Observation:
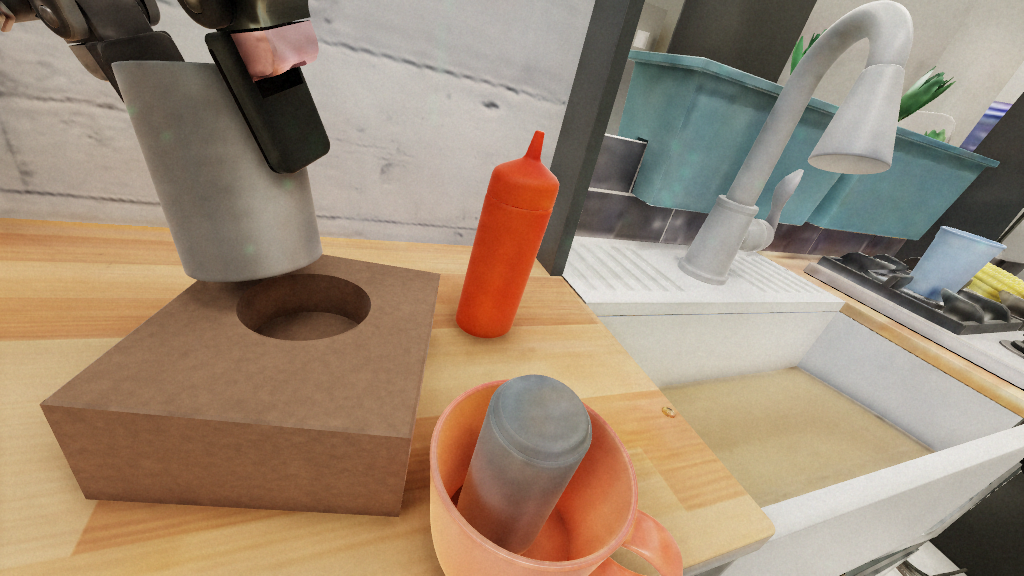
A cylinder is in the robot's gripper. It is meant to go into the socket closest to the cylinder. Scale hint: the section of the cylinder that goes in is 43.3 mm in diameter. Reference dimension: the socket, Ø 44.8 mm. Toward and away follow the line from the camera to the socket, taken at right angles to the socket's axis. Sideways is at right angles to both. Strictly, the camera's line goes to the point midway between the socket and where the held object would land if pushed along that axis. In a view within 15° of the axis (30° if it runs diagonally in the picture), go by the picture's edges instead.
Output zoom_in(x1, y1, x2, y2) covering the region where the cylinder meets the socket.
zoom_in(110, 10, 530, 430)
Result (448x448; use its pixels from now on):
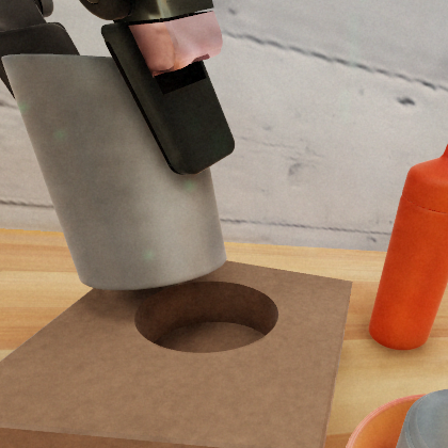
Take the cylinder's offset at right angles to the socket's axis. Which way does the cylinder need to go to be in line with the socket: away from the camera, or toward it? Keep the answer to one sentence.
It needs to go toward the camera.
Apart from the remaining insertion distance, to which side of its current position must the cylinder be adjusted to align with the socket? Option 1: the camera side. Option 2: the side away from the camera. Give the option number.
1
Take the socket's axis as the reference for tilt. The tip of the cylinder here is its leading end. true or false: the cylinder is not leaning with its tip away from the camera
true
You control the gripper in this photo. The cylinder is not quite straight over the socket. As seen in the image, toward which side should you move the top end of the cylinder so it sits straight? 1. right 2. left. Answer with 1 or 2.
1
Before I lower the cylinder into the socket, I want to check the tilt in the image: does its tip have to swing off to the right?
No
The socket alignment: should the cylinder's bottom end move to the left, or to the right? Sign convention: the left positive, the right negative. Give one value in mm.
-15.0
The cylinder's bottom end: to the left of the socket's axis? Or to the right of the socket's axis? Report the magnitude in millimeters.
left, 15.0 mm
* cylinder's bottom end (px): [158, 266]
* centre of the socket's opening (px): [211, 312]
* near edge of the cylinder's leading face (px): [154, 288]
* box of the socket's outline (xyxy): [134, 281, 278, 352]
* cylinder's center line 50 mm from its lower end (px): [116, 107]
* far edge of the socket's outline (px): [207, 281]
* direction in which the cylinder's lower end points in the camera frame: [-0.01, 0.92, 0.40]
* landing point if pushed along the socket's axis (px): [161, 295]
